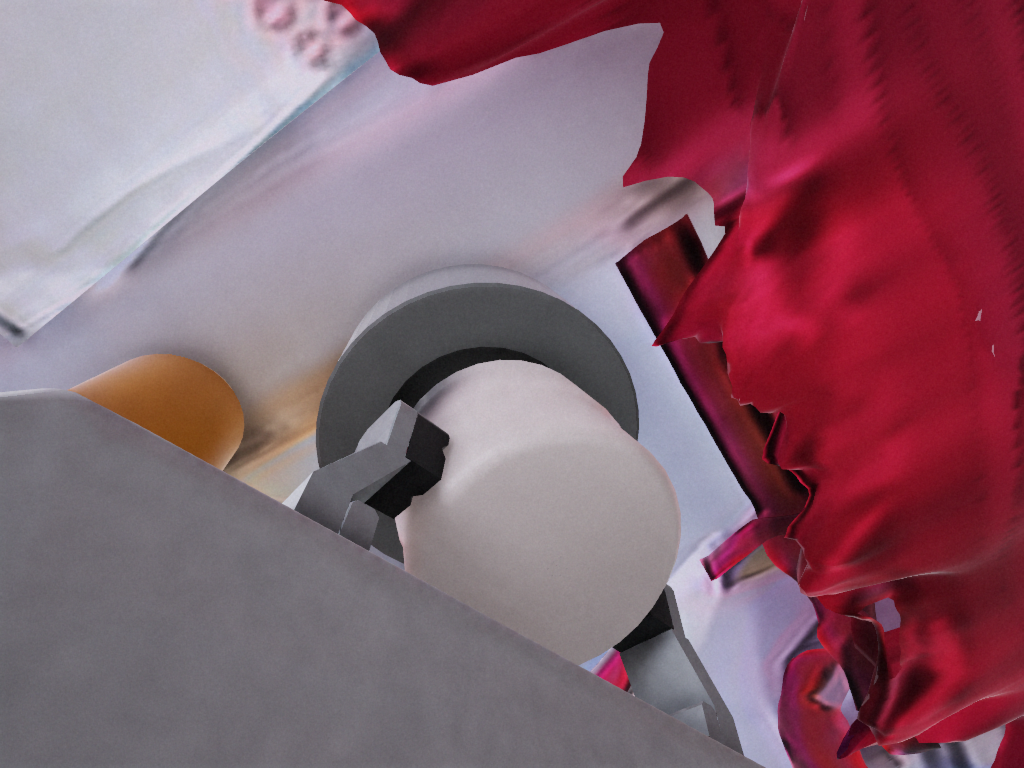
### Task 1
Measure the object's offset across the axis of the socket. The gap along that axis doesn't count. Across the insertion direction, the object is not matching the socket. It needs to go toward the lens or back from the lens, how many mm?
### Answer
Back from the lens, 1 mm.

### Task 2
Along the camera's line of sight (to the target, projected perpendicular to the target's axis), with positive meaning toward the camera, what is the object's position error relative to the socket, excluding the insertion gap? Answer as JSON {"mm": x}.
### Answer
{"mm": 1}

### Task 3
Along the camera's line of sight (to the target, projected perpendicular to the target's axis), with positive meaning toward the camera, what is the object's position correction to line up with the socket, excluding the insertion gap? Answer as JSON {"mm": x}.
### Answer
{"mm": -1}

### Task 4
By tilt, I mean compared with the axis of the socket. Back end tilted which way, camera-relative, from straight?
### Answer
Toward the camera.

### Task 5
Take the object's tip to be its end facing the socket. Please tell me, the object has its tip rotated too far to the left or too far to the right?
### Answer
Too far to the left.

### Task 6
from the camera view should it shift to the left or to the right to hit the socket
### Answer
to the left

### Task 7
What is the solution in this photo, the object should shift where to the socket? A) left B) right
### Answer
A
